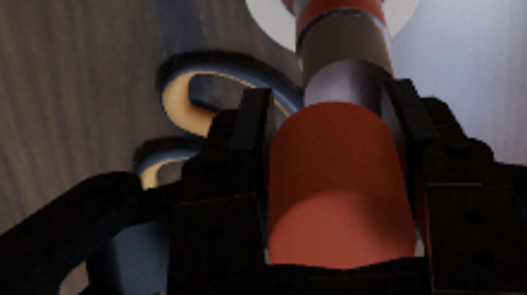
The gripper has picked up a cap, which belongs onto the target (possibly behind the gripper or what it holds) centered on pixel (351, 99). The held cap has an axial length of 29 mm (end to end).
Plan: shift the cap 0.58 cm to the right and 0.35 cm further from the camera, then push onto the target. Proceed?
No. Swing the cap's back end 4° further from the camera, pivoting on its leading end. Then make that move, and push it straight on.
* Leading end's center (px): [332, 154]
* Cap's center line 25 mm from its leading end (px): [340, 234]
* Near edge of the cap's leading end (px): [325, 101]
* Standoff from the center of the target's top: 2.46 cm
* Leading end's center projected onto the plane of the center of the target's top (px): [326, 90]
